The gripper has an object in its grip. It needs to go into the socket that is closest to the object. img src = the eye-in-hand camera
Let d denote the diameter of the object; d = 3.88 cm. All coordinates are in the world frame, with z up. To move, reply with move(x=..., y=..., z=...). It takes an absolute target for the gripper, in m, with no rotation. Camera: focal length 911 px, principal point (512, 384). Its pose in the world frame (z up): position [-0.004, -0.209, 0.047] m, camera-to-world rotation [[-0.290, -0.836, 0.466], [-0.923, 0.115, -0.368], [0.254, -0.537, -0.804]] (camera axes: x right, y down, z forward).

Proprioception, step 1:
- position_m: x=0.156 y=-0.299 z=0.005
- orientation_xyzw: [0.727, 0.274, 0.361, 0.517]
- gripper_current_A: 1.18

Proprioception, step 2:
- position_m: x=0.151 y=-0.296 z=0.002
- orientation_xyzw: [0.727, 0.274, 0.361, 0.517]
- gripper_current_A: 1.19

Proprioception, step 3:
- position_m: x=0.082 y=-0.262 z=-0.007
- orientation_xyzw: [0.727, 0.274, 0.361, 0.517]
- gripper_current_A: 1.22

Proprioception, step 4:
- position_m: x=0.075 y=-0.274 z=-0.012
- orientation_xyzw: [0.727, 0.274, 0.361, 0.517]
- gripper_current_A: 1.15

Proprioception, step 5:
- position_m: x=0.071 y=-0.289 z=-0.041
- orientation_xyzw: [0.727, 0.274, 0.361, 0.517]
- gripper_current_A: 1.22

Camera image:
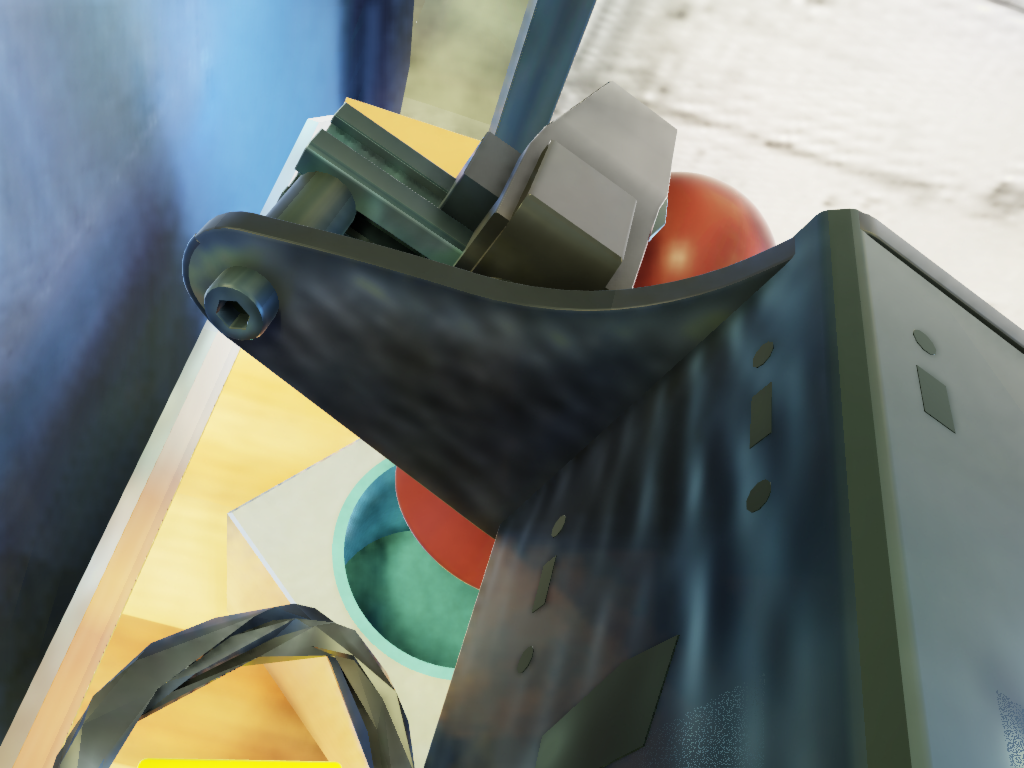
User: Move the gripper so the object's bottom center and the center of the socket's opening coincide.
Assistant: move(x=0.068, y=-0.284, z=-0.051)

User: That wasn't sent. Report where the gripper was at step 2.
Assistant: x=0.151 y=-0.296 z=0.002
